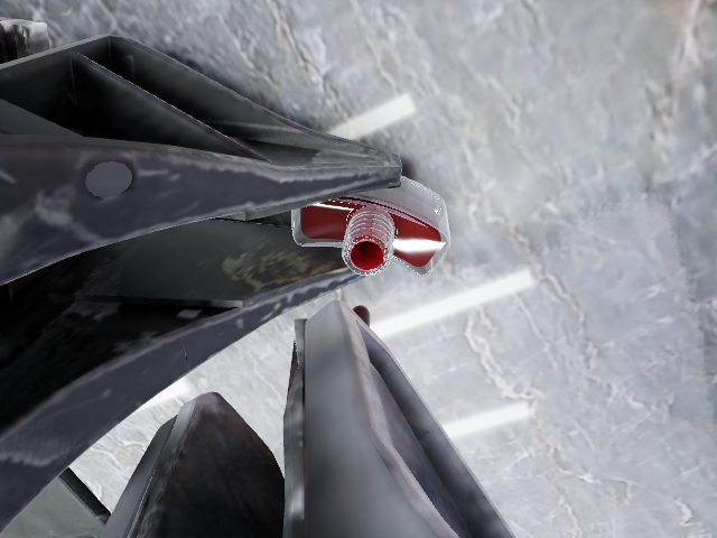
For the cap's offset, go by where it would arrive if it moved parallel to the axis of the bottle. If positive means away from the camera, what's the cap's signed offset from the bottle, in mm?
+1.9 mm
